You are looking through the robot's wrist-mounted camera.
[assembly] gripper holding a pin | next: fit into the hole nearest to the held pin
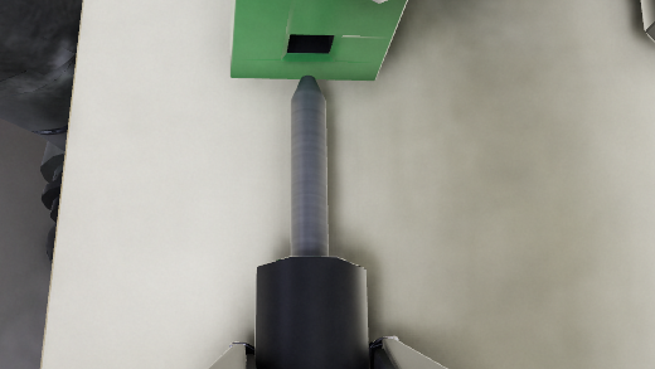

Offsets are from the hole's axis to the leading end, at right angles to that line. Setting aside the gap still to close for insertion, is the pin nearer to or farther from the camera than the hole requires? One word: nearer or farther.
farther
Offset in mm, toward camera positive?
-2.5 mm
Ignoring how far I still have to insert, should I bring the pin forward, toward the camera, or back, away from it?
I should bring it forward.
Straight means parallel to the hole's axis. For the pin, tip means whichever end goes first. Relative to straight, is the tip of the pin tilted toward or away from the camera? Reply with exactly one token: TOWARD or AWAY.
AWAY
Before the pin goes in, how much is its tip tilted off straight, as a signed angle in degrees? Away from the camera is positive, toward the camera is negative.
+4°
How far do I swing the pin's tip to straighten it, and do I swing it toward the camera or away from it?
4°, toward the camera
